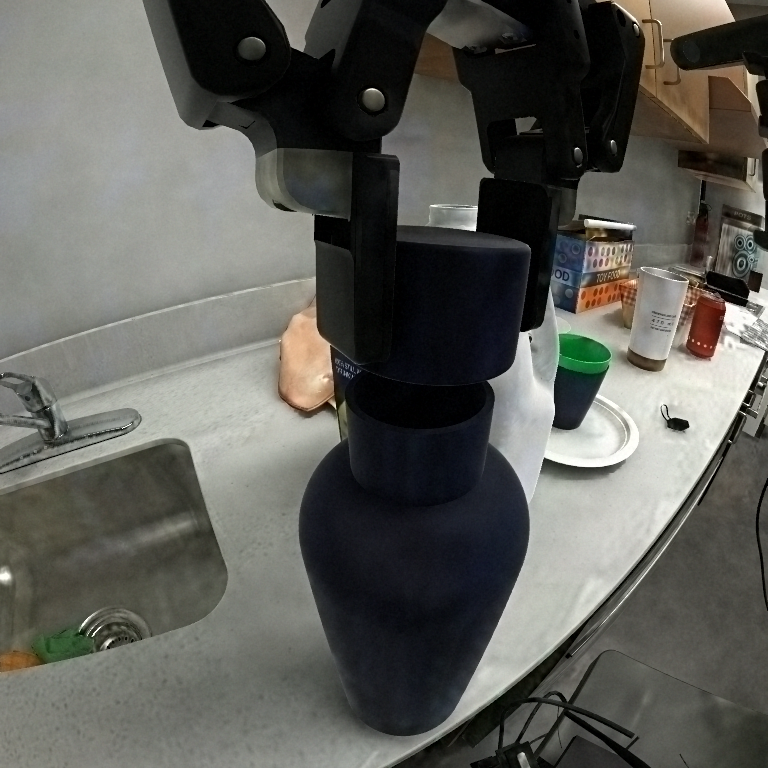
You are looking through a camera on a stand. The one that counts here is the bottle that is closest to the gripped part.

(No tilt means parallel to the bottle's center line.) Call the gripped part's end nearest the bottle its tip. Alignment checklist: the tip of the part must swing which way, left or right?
right
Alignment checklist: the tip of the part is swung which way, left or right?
left
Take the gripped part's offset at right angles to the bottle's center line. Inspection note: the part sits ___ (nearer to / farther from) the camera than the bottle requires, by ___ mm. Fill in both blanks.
Farther from, 5.1 mm
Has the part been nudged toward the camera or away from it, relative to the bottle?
Away from it
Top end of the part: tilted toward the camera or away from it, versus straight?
Away
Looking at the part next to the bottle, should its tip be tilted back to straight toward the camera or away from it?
Its tip should be tilted back away from the camera.
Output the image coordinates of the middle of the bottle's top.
(419, 390)
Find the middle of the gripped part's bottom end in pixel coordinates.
(427, 347)
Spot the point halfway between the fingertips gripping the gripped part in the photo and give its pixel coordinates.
(438, 339)
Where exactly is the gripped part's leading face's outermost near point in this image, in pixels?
(427, 387)
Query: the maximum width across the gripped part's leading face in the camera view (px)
175 px
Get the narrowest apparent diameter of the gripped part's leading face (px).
67 px
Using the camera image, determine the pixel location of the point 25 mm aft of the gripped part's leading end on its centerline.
(435, 244)
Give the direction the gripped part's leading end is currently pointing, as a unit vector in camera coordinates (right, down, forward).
[-0.03, 0.89, 0.46]
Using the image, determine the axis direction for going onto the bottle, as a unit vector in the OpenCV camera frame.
[0.02, 0.88, 0.48]
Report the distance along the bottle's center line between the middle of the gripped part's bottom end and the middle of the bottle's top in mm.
9.2 mm
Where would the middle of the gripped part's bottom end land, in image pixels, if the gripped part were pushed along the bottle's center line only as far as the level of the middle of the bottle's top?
(426, 380)
